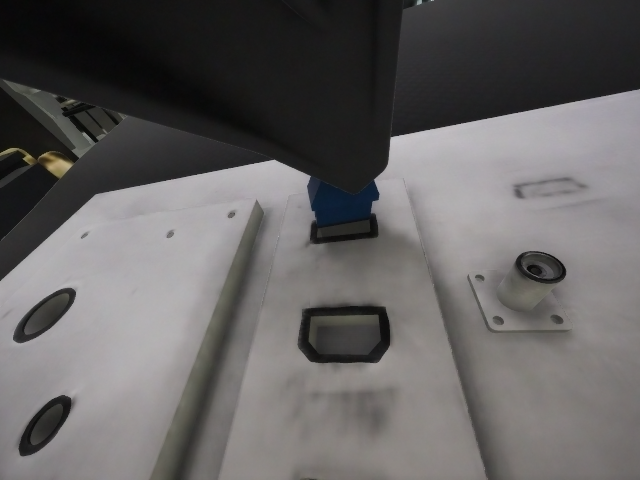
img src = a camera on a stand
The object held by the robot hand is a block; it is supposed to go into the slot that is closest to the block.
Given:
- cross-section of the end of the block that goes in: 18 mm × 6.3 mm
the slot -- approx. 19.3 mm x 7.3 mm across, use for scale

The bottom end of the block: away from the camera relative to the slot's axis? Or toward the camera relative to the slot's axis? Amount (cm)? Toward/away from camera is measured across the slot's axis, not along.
Away, 0.05 cm
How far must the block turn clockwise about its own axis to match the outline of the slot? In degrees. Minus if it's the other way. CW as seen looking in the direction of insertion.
+13
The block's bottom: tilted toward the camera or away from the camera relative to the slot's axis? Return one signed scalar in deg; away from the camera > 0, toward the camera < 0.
+6
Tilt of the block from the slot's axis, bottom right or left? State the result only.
Left
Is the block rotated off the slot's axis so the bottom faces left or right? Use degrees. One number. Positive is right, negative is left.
-9
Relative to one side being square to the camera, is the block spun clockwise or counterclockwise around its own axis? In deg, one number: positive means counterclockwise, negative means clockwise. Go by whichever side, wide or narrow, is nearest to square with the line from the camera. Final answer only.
+14
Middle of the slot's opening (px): (342, 227)
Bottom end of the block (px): (341, 217)
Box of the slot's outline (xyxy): [316, 217, 370, 237]
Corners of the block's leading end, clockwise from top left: (314, 215), (364, 206), (369, 219), (317, 228)
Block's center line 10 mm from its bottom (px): (342, 195)
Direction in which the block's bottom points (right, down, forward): [0.06, 0.59, 0.80]
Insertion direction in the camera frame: [0.24, 0.64, 0.73]
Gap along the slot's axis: 0.45 cm
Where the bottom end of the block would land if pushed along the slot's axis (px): (343, 226)
